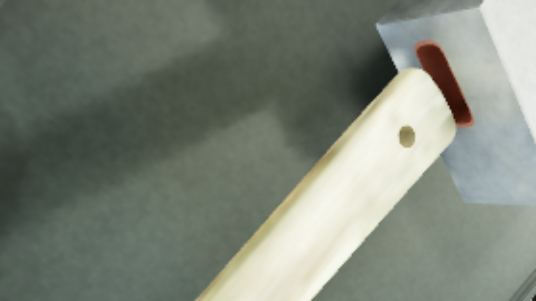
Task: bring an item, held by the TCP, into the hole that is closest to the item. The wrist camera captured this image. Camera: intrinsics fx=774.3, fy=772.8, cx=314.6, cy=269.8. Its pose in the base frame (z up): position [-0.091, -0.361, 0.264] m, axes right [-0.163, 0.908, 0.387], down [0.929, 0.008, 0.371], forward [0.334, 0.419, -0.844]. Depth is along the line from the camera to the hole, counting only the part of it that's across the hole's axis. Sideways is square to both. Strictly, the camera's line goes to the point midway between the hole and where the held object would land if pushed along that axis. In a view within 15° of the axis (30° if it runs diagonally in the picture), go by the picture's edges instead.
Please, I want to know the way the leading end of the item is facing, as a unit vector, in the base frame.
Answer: [-0.60, 0.70, -0.38]
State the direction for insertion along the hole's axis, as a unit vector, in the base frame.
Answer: [-0.60, 0.70, -0.38]
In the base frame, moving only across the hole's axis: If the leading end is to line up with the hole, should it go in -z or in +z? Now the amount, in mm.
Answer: +z, 1.7 mm
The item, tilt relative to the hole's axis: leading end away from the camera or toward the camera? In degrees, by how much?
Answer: 0°
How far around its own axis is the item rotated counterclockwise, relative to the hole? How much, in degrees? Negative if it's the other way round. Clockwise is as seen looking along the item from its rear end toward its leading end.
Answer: 6
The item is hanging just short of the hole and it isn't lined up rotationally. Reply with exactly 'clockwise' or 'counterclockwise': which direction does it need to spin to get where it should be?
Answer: clockwise
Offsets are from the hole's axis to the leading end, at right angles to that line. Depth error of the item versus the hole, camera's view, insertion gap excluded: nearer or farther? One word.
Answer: farther
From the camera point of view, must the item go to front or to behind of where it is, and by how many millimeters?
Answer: To front, 2.3 mm
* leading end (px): (435, 95)
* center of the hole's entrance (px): (444, 85)
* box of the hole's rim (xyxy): [416, 44, 471, 123]
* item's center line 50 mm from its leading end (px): (337, 209)
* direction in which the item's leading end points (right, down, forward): [0.59, -0.70, 0.42]
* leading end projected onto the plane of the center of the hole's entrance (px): (441, 89)
